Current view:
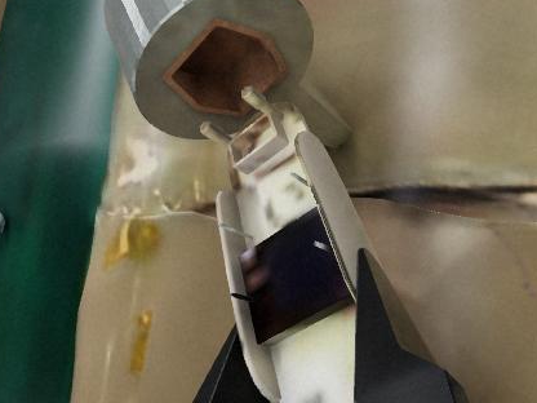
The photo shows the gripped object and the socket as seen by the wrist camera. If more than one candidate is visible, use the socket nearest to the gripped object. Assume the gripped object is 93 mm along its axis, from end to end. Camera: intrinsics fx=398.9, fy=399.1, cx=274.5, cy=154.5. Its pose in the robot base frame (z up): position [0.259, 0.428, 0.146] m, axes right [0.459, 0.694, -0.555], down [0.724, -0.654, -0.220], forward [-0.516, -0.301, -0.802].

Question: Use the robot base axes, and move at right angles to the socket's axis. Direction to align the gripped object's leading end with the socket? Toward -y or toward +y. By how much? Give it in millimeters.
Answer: 3 mm +y
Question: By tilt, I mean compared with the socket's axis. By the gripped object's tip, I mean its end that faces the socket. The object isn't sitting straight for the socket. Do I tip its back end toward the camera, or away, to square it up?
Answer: Away
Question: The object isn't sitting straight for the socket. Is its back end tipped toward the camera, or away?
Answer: Toward
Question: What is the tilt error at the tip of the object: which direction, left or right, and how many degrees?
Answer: Right, 9°
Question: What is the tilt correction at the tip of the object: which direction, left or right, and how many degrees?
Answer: Left, 9°
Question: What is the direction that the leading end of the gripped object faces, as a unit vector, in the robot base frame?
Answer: [-0.97, 0.11, -0.23]
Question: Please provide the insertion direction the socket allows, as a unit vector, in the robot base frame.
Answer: [-1.00, 0.03, 0.00]
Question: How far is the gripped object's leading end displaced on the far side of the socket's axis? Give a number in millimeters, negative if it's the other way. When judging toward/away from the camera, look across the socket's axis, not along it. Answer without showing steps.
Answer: 7
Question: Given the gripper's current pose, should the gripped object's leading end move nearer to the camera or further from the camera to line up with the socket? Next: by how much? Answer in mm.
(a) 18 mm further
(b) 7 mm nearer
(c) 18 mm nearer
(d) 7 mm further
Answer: b
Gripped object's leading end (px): [255, 116]
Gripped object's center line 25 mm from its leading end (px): [274, 176]
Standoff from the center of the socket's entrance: 13 mm
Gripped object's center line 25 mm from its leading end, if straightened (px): [292, 177]
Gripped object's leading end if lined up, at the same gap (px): [248, 103]
